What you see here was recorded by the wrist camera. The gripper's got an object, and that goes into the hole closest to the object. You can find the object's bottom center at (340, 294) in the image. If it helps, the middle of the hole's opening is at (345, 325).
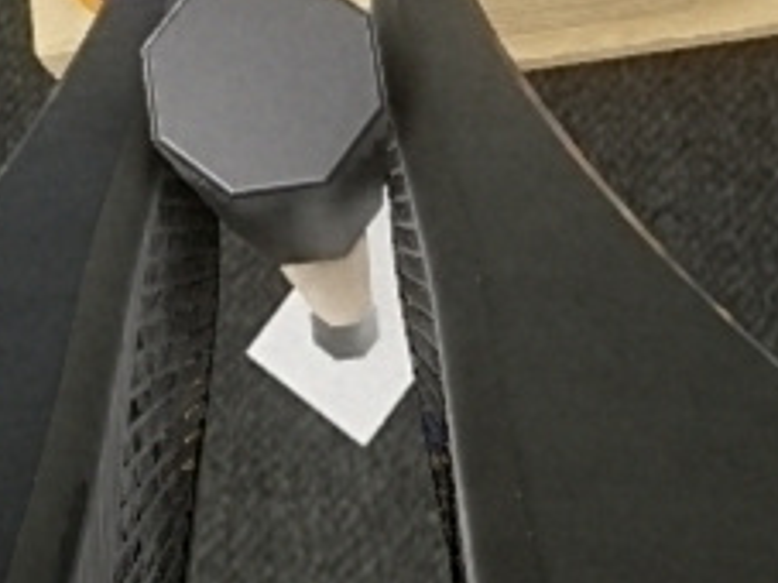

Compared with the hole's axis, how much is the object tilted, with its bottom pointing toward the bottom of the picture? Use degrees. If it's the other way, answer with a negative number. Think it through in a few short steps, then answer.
Bottom at (340, 294)
50 mm back along its center line: (331, 268)
If it were straight, that would be at (339, 266)
The difference has a component of 2.0 px toward the bottom of the picture
At about 7.51 px/mm, that's 2.0 / 7.51 = 0.3 mm
Its rear end leans asin(0.3 / 50) = 0° that way
Final answer: 0
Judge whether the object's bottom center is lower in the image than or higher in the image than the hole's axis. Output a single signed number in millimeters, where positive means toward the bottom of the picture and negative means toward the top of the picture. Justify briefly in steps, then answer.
Bottom at (340, 294), hole at (345, 325)
Gap along the axis ≈ 27.0 mm
Pushed straight in, it lands at (341, 305)
Its miss has a component of 19.1 px toward the top of the picture
Scale that way ≈ 5.5 px/mm
Offset = 19.1 / 5.5 = 3.5 mm
Final answer: -3.5
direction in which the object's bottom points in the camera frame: [0.14, 0.24, 0.96]
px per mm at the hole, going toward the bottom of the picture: 5.5
